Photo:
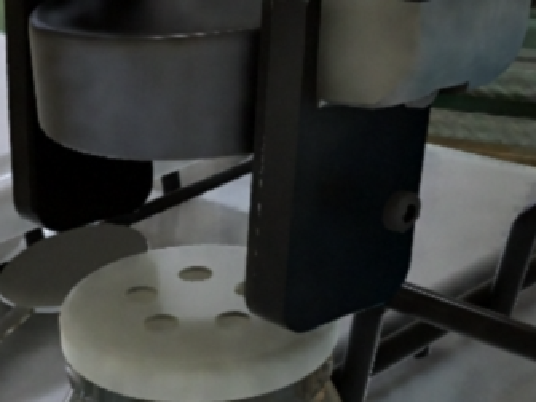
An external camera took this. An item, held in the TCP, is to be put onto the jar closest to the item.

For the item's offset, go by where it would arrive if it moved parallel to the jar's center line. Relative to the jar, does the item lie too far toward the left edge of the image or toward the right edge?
It lies too far toward the right edge.
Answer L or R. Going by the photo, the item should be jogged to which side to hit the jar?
L
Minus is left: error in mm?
1.8 mm
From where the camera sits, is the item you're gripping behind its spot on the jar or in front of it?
Behind
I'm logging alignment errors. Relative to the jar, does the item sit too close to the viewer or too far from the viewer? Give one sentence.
It sits too far from the viewer.
